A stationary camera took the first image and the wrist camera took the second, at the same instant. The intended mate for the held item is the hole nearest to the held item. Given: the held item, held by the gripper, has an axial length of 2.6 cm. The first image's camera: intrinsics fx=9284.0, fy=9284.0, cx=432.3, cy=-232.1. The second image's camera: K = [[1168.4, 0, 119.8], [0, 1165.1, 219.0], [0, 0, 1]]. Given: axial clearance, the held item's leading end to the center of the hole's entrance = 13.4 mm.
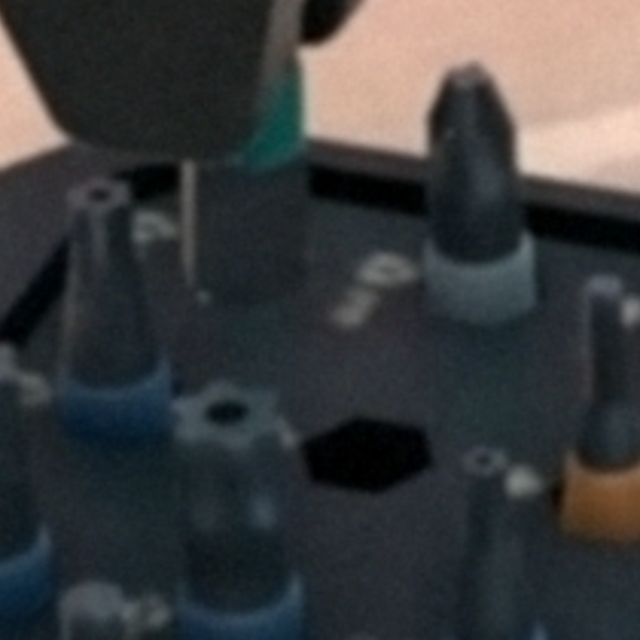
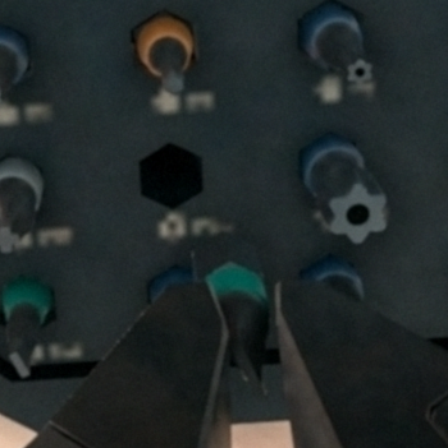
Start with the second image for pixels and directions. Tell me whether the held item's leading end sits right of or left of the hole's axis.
Right
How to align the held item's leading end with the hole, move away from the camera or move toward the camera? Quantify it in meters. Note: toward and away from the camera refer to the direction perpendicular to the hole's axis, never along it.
Toward, 0.0054 m
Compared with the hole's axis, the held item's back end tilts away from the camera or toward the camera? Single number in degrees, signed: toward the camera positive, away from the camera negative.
4
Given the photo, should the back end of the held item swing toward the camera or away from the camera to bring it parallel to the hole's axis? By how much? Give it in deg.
Away, 4 degrees
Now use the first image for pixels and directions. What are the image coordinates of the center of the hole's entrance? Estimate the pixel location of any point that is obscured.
(367, 455)
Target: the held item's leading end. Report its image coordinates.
(245, 281)
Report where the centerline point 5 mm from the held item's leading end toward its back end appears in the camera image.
(245, 205)
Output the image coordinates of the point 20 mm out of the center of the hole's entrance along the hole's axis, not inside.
(348, 154)
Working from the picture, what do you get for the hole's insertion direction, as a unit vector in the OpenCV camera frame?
[0.05, 0.86, 0.50]
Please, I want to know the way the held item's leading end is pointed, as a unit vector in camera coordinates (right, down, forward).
[-0.02, 0.86, 0.51]
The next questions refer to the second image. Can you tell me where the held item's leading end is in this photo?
(223, 261)
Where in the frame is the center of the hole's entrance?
(171, 176)
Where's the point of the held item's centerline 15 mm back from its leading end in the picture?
(237, 320)
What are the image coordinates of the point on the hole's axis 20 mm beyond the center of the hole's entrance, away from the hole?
(184, 248)
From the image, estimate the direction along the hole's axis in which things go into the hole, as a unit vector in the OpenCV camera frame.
[-0.02, -0.38, 0.92]
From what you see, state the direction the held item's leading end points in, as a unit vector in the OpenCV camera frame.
[0.00, -0.33, 0.95]
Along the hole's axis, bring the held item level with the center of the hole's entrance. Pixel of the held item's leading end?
(211, 212)
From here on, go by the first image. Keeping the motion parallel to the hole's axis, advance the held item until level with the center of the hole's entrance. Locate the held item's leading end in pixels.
(259, 482)
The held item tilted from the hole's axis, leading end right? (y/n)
No
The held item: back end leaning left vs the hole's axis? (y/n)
No
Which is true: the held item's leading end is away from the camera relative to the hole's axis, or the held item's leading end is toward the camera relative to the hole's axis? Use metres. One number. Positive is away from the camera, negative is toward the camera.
-0.0019
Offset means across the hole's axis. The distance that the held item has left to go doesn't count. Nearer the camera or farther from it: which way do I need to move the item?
Farther from it.
